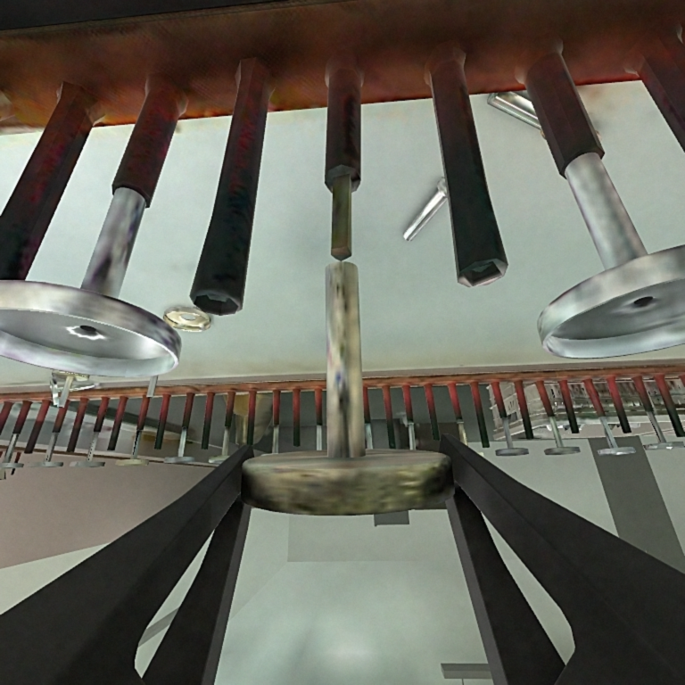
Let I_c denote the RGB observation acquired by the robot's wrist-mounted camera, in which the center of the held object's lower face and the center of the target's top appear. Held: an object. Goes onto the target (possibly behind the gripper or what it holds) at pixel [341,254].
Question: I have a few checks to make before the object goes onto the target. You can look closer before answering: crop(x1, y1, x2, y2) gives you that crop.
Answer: crop(280, 210, 420, 350)
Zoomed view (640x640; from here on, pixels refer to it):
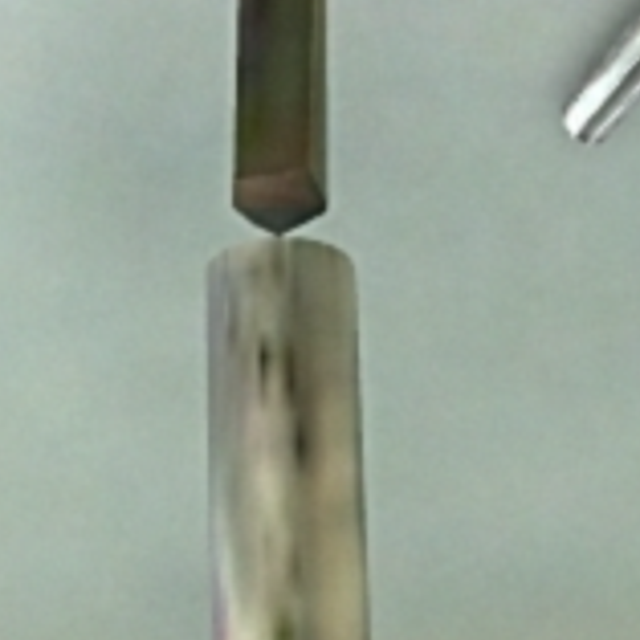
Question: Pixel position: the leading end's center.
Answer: (280, 274)
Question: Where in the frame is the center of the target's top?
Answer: (280, 205)
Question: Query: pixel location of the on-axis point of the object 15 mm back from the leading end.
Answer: (285, 444)
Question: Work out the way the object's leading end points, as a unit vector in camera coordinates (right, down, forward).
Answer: [-0.03, -0.97, 0.25]
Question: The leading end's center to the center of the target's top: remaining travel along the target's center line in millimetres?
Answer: 7.4 mm
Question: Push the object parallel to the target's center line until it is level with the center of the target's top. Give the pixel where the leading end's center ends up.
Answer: (278, 201)
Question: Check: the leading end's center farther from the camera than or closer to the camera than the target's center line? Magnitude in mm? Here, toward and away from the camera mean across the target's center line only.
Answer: 0.5 mm closer
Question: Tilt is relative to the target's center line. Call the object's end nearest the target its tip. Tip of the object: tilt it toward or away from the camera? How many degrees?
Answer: Away, 9°
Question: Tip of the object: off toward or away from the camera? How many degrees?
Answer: Toward, 9°
